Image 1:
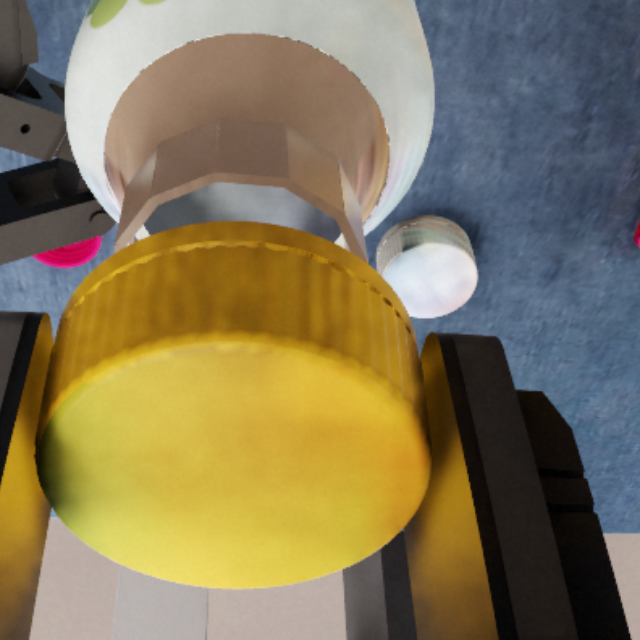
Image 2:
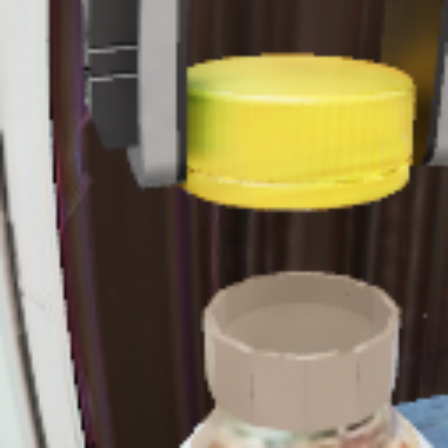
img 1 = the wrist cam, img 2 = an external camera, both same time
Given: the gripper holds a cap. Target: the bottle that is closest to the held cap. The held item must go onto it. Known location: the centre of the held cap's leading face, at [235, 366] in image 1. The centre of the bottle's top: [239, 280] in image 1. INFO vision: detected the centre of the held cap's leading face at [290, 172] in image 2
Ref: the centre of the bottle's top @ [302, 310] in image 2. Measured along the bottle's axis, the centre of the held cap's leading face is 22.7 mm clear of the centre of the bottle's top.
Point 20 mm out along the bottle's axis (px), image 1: [237, 389]
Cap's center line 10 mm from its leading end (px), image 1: [233, 435]
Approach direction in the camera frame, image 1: [0.01, -0.75, 0.66]
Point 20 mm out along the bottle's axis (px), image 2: [304, 199]
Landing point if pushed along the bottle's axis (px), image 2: [288, 296]
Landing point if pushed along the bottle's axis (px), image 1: [239, 240]
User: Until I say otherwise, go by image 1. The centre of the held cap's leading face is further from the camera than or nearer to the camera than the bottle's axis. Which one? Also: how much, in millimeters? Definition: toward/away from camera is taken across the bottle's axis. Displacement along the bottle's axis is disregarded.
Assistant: 6.4 mm nearer
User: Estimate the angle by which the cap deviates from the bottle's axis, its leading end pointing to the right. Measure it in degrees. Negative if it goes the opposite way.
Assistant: 0
